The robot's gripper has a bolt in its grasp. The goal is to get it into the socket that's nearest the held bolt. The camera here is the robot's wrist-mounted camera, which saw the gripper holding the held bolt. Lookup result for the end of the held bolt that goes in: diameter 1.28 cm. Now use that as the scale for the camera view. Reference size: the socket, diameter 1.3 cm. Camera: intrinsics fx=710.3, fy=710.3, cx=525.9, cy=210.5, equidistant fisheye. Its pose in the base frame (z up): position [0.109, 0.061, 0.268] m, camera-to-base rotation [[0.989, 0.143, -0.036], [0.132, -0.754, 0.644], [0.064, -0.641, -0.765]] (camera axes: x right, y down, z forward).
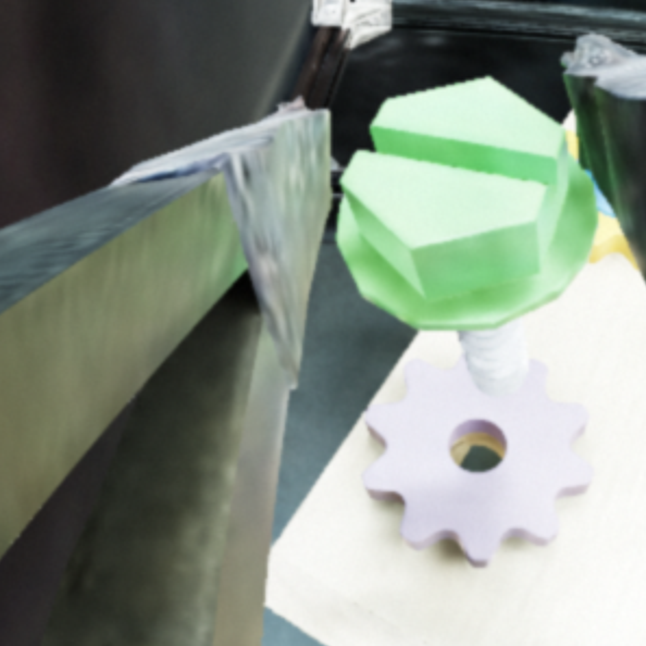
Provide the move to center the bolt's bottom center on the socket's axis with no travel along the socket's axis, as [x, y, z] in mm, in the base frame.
[-3.6, -1.9, 0.0]
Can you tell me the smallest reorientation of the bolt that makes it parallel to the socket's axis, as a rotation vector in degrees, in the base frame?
[-4, 7, 0]
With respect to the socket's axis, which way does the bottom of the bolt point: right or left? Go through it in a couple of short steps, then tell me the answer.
Bottom at (499, 370)
50 mm back along its center line: (463, 207)
If it were straight, that would be at (512, 191)
The difference has a component of 47.7 px left
At about 7.88 px/mm, that's 47.7 / 7.88 = 6.1 mm
Its upper end leans asin(6.1 / 50) = 7° that way, so its bottom points right
So: right
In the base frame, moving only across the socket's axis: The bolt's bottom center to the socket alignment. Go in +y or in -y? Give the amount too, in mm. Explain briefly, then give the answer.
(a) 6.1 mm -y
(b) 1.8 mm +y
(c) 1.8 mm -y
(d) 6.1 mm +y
Move right ≈ -3.8 mm, along [0.99, 0.12, 0.00]
Move away from the camera ≈ -1.4 mm, along [-0.12, 0.99, 0.00]
y: -3.8 × 0.12 + -1.4 × 0.99 = -1.8 mm
So: c
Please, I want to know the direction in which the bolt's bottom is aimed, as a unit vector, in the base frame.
[0.11, 0.07, -0.99]
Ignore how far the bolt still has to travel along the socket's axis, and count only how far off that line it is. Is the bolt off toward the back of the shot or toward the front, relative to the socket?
Toward the back
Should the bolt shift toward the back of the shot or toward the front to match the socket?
Toward the front
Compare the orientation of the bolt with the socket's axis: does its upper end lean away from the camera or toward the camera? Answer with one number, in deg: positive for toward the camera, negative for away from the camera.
3
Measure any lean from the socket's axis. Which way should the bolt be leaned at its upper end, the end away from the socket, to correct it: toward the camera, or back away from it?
Back away from it
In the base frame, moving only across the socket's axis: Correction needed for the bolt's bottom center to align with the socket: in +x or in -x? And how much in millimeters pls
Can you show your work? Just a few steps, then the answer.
Move right ≈ -3.8 mm, along [0.99, 0.12, 0.00]
Move away from the camera ≈ -1.4 mm, along [-0.12, 0.99, 0.00]
x: -3.8 × 0.99 + -1.4 × -0.12 = -3.6 mm
So: -x, 3.6 mm
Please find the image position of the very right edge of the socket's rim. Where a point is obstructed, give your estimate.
(507, 446)
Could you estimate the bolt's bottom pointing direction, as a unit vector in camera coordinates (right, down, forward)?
[0.06, 0.60, 0.80]
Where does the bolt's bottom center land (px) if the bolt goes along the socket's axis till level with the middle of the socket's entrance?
(494, 440)
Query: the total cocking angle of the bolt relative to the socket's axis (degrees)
8 degrees
